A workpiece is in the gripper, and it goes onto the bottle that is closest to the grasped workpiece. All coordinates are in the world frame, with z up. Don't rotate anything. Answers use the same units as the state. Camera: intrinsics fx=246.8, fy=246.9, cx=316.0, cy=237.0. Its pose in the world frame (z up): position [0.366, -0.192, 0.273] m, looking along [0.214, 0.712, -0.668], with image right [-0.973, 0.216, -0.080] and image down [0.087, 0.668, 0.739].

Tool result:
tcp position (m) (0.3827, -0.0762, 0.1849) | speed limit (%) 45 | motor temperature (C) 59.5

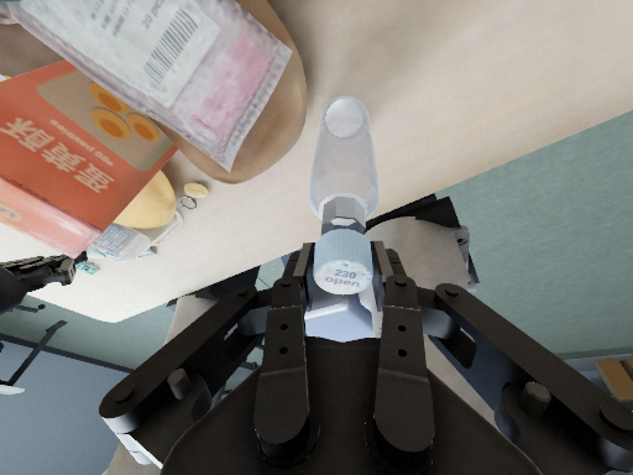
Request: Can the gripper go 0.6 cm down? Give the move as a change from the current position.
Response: (0.0000, 0.0000, -0.0060)

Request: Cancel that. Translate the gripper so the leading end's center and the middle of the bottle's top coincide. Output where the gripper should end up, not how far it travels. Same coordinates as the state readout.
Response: (0.3821, -0.0811, 0.1760)
